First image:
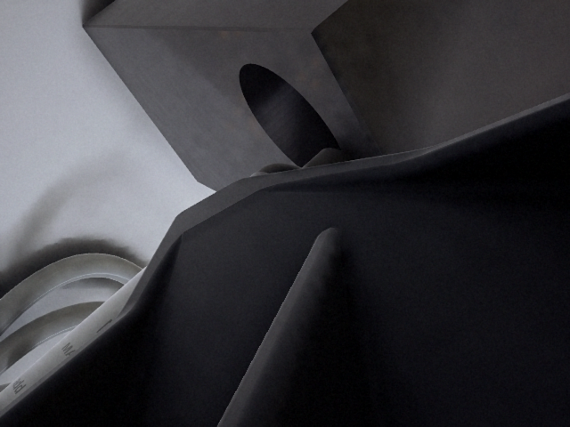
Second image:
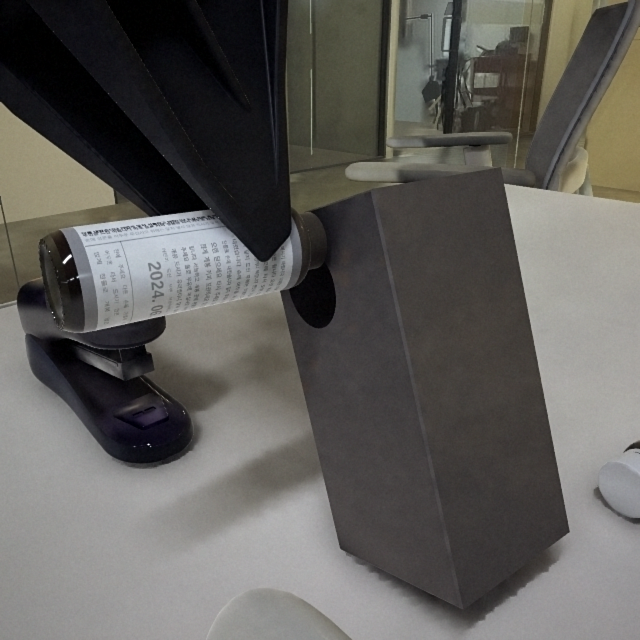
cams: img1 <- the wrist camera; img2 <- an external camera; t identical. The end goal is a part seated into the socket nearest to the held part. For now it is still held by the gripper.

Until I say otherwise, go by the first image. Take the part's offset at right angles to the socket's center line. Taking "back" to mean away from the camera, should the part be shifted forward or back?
back

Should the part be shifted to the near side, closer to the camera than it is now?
No

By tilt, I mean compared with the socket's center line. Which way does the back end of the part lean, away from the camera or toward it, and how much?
Toward the camera, 2 degrees.
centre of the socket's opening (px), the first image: (291, 127)
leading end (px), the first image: (356, 189)
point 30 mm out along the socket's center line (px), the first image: (151, 249)
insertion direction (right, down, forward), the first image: [0.71, -0.66, 0.25]
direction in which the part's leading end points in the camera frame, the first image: [0.71, -0.64, 0.29]
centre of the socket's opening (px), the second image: (310, 287)
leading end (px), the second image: (311, 240)
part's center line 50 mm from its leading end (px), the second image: (138, 270)
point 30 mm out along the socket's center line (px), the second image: (220, 311)
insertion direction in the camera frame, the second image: [0.81, -0.24, 0.54]
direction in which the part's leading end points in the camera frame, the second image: [0.83, -0.21, 0.52]
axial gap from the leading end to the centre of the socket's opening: 1.6 mm
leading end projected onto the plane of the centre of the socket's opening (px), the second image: (315, 239)
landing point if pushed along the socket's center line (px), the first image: (363, 182)
